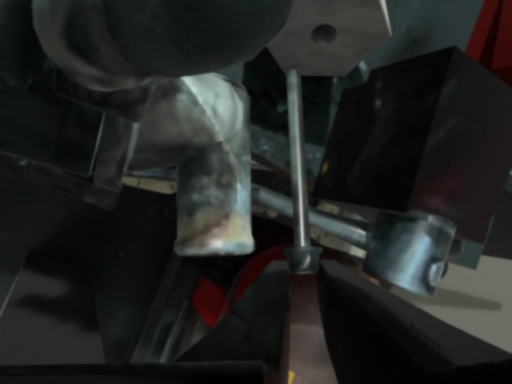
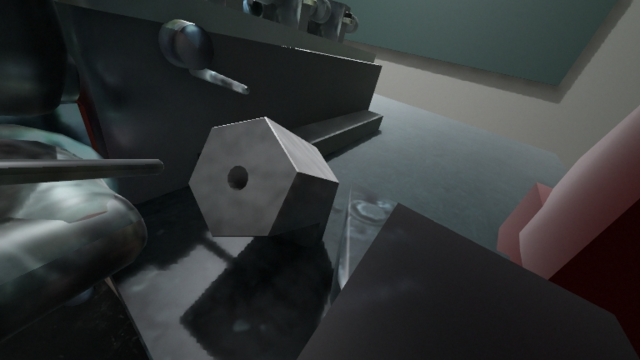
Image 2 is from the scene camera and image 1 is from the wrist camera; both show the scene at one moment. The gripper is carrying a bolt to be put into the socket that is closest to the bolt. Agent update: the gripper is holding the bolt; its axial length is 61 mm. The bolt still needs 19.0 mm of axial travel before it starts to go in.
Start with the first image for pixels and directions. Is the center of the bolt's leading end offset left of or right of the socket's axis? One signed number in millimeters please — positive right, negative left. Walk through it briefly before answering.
Leading end at (293, 72), socket at (323, 34)
Gap along the axis ≈ 19.0 mm
Pushed straight in, it lands at (292, 28)
Its miss has a component of 31.5 px left
Scale that way ≈ 3.05 px/mm
Offset = 31.5 / 3.05 = 10.3 mm
Answer: -10.3
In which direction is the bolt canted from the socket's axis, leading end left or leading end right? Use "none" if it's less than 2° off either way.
none
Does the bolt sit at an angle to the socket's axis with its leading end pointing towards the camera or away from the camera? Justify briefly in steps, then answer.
If it were straight, the bolt would be seen about 47° from end-on
It's seen about 57° from end-on
Its back end leans 57 - 47 = 10° away from the camera, so its leading end points towards the camera
Answer: Towards
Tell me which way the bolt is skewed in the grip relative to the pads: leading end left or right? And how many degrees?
0°
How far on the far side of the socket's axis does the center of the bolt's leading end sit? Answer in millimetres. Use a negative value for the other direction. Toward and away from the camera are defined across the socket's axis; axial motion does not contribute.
-4.2
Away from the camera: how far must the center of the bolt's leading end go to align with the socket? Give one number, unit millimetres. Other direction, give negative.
4.2
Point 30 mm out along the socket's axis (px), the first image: (329, 106)
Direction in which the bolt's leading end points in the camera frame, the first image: [-0.02, -0.96, 0.28]
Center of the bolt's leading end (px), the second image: (159, 166)
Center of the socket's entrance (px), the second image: (237, 178)
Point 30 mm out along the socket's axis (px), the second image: (144, 165)
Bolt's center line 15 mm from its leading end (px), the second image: (93, 169)
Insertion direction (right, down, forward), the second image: [0.34, 0.08, 0.94]
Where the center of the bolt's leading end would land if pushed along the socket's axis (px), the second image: (212, 174)
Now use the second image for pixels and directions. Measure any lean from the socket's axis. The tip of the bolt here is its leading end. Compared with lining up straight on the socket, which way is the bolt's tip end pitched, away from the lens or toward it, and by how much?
Away from the lens, 4°
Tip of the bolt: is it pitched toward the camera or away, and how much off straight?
Away, 4°
